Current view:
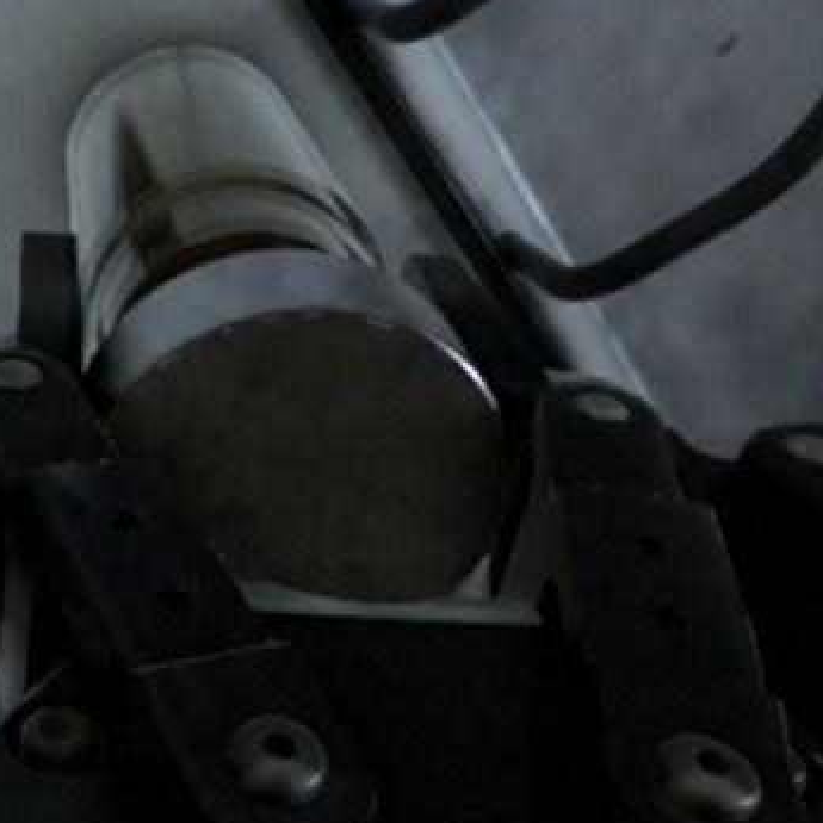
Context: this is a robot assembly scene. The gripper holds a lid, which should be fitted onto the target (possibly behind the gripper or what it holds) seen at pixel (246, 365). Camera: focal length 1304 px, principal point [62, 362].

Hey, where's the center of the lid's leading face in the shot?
[269, 433]

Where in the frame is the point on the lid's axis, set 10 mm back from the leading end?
[285, 482]

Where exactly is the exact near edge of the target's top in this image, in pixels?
[201, 225]

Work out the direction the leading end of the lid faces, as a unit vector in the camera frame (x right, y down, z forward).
[-0.03, -0.47, 0.88]

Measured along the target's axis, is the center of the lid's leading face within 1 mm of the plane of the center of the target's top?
No

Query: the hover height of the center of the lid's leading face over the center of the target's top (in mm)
21 mm

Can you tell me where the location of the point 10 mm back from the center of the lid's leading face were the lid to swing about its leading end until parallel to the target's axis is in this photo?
[284, 479]

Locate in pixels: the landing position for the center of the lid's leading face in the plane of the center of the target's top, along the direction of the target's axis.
[244, 353]

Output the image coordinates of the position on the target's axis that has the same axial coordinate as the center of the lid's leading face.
[271, 446]

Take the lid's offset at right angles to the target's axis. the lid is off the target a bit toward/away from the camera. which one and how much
toward, 2 mm

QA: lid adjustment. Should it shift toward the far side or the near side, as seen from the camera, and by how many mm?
Far side, 2 mm
